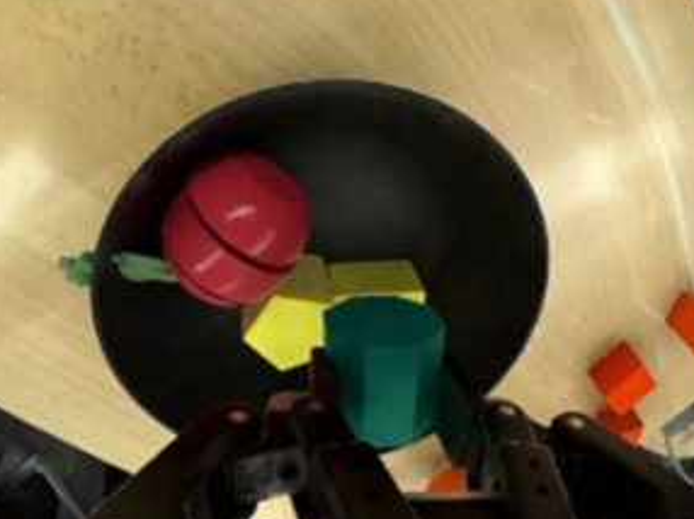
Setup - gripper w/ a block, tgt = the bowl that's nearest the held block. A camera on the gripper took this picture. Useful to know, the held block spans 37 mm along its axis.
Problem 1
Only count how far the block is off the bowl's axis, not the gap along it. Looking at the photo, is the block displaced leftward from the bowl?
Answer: No
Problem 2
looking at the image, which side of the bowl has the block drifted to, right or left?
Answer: right
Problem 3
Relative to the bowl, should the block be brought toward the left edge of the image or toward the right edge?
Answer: It should be brought toward the left edge.
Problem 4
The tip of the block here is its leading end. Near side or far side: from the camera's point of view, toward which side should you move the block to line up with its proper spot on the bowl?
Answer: Near side
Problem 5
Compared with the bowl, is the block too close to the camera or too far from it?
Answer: Too far
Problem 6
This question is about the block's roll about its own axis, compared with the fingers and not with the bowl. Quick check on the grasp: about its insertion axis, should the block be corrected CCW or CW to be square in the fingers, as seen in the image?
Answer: CW
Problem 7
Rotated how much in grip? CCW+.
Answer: +5°
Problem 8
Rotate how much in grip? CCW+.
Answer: -5°
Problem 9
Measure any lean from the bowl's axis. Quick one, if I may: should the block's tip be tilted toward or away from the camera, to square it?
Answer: Toward
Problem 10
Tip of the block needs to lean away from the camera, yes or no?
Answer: No
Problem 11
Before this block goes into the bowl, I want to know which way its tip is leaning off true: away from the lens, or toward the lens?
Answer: Away from the lens
